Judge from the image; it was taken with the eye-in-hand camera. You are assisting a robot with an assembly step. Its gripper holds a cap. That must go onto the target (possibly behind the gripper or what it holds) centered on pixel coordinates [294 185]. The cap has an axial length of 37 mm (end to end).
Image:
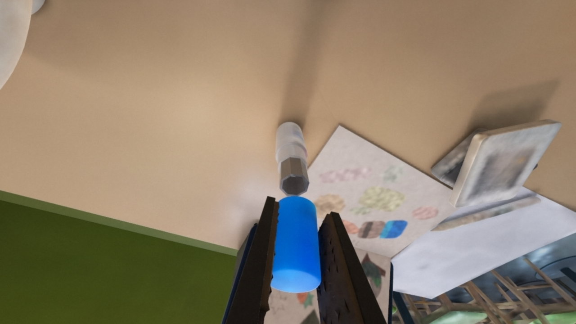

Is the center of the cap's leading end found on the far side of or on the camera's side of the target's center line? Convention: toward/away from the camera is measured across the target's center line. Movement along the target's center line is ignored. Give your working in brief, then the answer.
Leading end at x=295, y=210, target at x=294, y=185
Gap along the axis ≈ 13.3 mm
Pushed straight on, it lands at x=293, y=194
Its miss has a component of 8.7 px away from the camera
Scale that way ≈ 1.19 px/mm
Offset = 8.7 / 1.19 = 7.3 mm
Answer: Far side

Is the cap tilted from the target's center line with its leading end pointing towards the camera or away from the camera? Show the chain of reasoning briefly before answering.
If it were straight, the cap would be seen about 48° from end-on
It's seen about 50° from end-on
Its tail end leans 50 - 48 = 2° away from the camera, so its leading end points towards the camera
Answer: Towards

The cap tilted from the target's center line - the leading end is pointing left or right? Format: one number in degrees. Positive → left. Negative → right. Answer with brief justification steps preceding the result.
Leading end at x=295, y=210
30 mm back along its center line: x=292, y=264
If it were straight, that would be at x=300, y=262
The difference has a component of 7.6 px left
At about 2.26 px/mm, that's 7.6 / 2.26 = 3.4 mm
Its tail end leans asin(3.4 / 30) = 7° that way, so its leading end points right
Answer: -7
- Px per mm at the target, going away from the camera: 1.2
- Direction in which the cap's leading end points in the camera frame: [0.07, -0.57, 0.82]
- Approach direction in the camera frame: [-0.04, -0.54, 0.84]
